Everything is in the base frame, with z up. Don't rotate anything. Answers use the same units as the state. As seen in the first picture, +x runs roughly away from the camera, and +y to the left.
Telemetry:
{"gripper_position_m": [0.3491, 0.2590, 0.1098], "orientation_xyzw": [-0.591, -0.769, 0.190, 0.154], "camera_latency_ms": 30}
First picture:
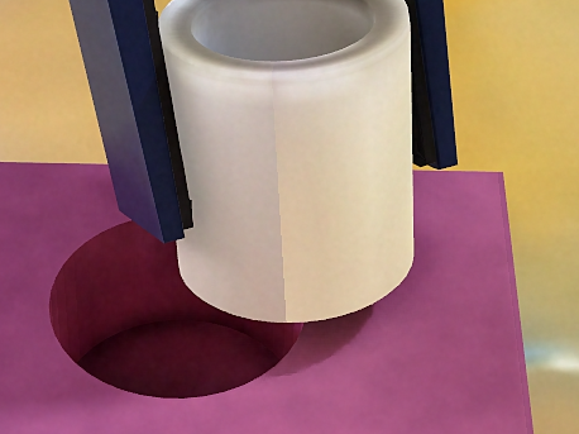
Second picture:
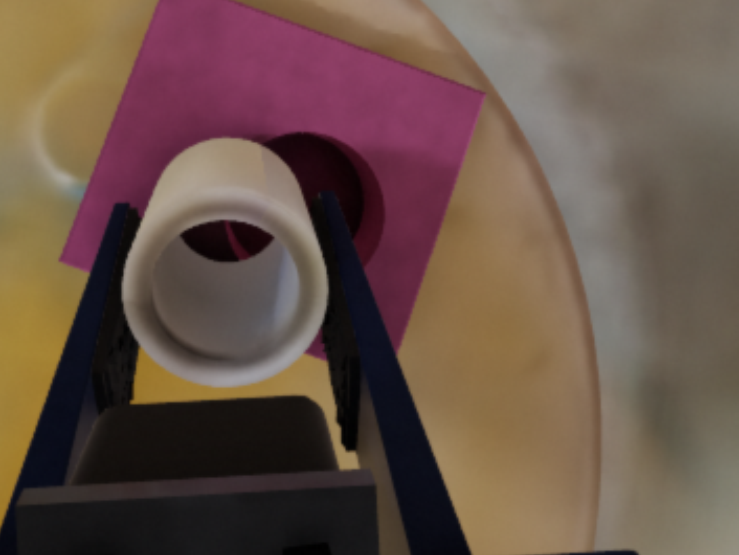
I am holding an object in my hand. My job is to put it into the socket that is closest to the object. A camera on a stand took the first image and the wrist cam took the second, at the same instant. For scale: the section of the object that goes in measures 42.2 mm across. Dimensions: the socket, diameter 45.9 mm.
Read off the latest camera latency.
30 ms
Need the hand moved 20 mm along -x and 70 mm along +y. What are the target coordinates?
[0.3291, 0.3290, 0.1098]
